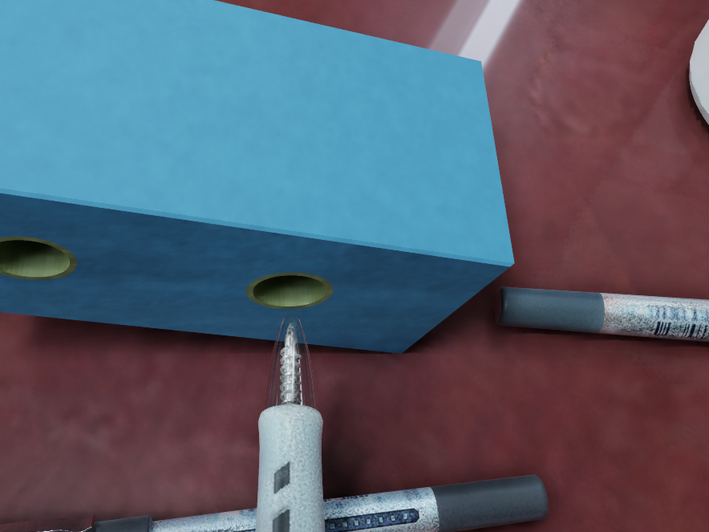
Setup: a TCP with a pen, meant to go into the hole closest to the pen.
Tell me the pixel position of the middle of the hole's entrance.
(289, 291)

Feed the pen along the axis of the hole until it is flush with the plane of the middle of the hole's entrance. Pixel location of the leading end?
(290, 279)

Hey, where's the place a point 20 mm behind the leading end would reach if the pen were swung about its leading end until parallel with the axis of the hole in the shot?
(293, 429)

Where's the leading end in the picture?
(290, 318)

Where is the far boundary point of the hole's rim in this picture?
(290, 306)

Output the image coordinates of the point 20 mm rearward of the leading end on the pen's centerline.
(290, 429)

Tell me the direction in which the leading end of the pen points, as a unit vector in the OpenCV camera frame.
[-0.01, -0.88, 0.48]

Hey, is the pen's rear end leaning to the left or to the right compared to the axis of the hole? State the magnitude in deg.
Left, 1 degree

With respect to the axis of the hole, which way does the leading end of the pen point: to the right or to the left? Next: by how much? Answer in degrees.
Right, 1 degree

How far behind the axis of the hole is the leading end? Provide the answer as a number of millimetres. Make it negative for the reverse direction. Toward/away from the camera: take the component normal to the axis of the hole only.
-5

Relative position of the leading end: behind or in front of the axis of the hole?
In front
